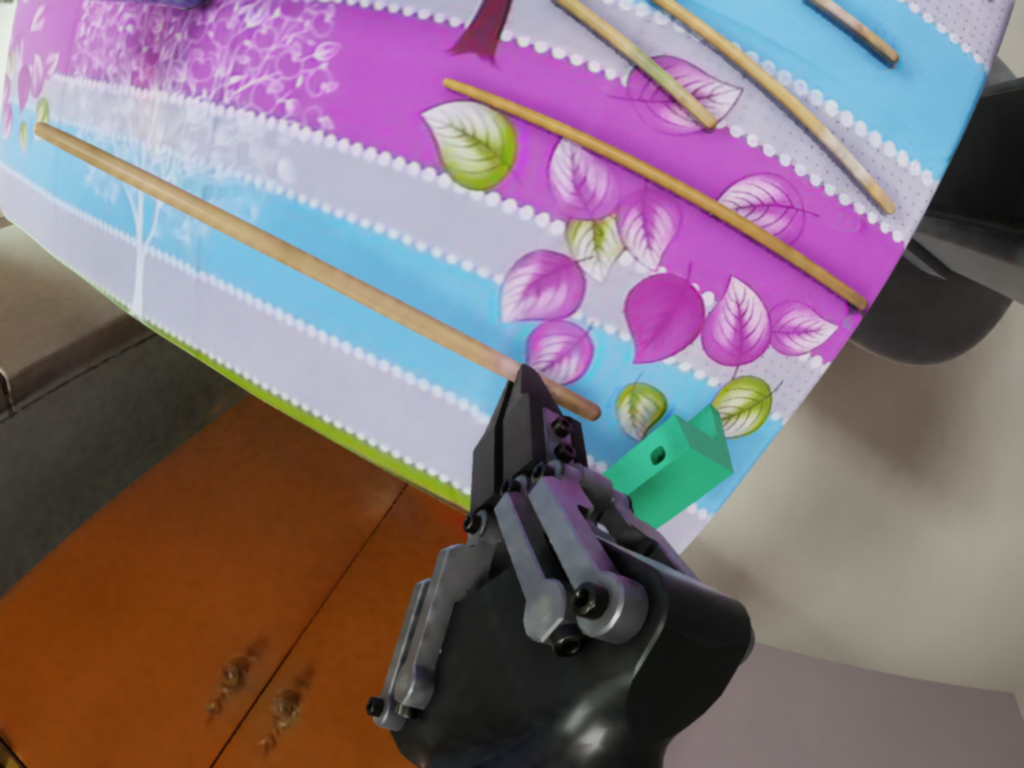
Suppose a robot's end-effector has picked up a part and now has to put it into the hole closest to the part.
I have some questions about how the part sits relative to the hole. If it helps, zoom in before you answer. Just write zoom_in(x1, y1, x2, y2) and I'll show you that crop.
zoom_in(510, 350, 680, 520)
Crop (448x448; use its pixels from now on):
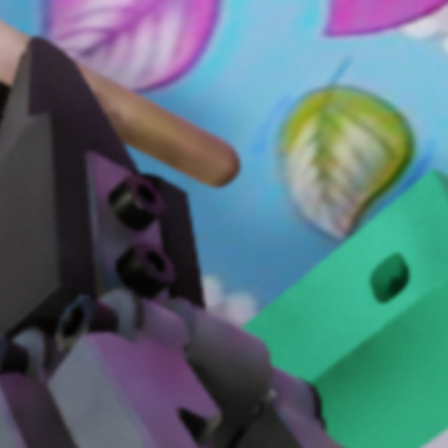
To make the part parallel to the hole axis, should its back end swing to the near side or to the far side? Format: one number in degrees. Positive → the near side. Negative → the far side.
1
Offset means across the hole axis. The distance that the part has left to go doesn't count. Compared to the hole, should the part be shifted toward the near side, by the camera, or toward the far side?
Toward the near side, 9.7 mm.
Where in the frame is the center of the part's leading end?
(232, 171)
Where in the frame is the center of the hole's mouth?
(389, 277)
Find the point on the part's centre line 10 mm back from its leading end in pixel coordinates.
(183, 146)
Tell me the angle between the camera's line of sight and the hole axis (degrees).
44
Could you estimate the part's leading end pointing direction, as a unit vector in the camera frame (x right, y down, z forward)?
[0.80, 0.41, 0.44]
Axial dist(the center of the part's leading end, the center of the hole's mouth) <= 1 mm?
No
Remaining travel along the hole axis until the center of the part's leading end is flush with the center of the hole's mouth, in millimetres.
30.8 mm
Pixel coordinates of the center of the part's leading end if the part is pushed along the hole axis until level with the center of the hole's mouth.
(361, 241)
